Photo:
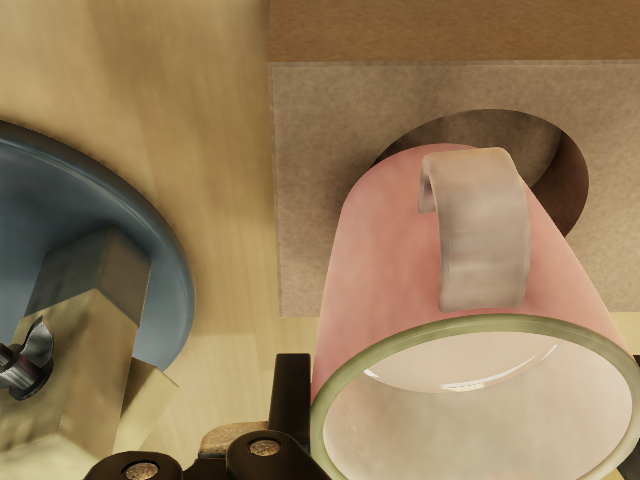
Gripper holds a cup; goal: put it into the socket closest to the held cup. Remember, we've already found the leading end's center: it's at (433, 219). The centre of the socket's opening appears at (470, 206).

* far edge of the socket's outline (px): (486, 280)
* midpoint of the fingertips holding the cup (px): (451, 381)
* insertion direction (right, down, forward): [-0.03, -0.70, 0.72]
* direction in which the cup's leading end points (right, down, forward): [-0.01, -0.66, 0.75]
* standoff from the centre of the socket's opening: 1.9 mm
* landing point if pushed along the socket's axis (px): (432, 214)
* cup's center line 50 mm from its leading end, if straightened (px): (466, 377)
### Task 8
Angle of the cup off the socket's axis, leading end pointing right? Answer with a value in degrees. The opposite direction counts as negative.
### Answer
0
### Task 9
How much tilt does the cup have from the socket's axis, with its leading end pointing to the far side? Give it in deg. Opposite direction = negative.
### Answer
3
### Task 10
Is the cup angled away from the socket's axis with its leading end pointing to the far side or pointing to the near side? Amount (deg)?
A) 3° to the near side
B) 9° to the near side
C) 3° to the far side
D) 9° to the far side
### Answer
C
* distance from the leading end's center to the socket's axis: 10.0 mm
